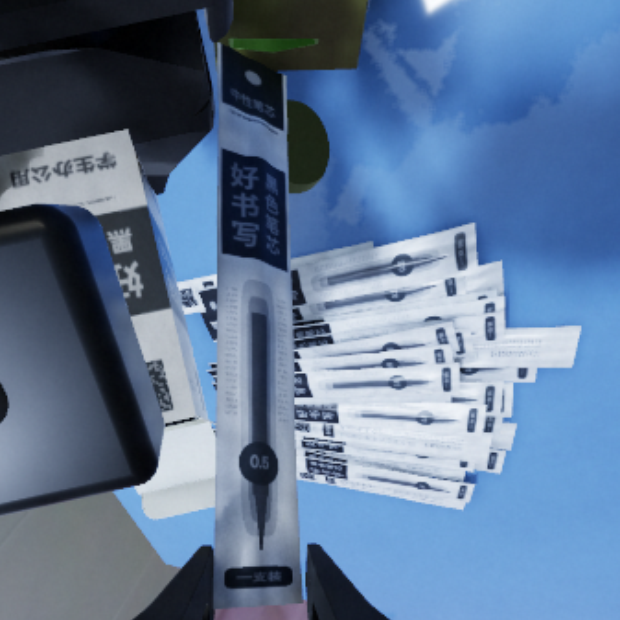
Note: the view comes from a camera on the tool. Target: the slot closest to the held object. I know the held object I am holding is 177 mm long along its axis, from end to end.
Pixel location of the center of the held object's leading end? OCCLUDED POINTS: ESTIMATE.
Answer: (252, 59)
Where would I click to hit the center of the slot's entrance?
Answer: (273, 45)
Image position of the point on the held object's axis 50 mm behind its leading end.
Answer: (254, 185)
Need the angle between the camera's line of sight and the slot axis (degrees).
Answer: 30°
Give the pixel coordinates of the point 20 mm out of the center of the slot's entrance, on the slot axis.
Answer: (275, 86)
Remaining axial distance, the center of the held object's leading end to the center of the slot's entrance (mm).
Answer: 7 mm
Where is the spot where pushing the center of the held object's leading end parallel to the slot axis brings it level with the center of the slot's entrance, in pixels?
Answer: (252, 46)
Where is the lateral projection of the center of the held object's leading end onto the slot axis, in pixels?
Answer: (274, 59)
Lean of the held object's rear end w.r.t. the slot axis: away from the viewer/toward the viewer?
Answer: away
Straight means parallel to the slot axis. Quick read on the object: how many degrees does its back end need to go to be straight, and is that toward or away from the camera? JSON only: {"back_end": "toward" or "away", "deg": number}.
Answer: {"back_end": "toward", "deg": 6}
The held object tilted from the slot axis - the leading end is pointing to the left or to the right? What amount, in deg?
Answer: right, 1°
